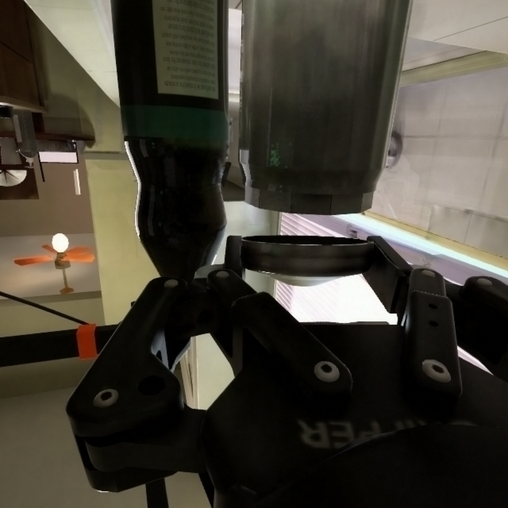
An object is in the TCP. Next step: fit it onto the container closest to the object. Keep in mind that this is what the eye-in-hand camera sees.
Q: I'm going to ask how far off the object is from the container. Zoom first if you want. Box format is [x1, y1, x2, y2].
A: [200, 100, 430, 330]
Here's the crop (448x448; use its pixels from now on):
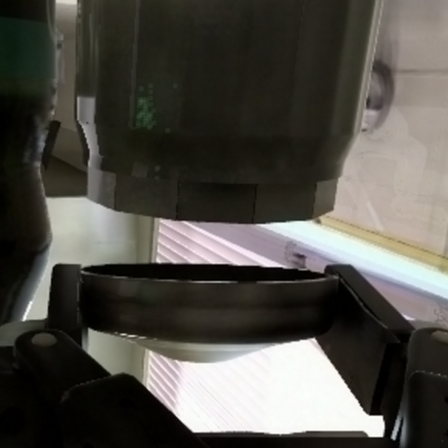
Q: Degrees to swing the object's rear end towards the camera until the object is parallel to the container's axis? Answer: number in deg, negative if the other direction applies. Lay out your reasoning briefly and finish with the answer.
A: Leading end at (201, 270)
20 mm back along its center line: (199, 346)
If it were straight, that would be at (195, 341)
The difference has a component of 5.9 px towards the camera
At about 1.43 px/mm, that's 5.9 / 1.43 = 4.1 mm
Its rear end leans asin(4.1 / 20) = 12° that way, so its leading end points away from the camera
So: -12
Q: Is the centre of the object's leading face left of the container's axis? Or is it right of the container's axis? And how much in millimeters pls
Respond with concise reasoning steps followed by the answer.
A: Leading end at (201, 270), container at (206, 200)
Gap along the axis ≈ 18.0 mm
Pushed straight on, it lands at (207, 202)
Its miss has a component of 1.6 px right
Scale that way ≈ 3.98 px/mm
Offset = 1.6 / 3.98 = 0.4 mm
So: right, 0.4 mm
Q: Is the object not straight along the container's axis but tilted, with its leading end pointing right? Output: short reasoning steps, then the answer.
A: Leading end at (201, 270)
20 mm back along its center line: (199, 346)
If it were straight, that would be at (195, 341)
The difference has a component of 4.3 px right
At about 3.77 px/mm, that's 4.3 / 3.77 = 1.1 mm
Its rear end leans asin(1.1 / 20) = 3° that way, so its leading end points left
So: no
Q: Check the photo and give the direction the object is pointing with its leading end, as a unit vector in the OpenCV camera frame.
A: [0.02, -0.99, -0.12]
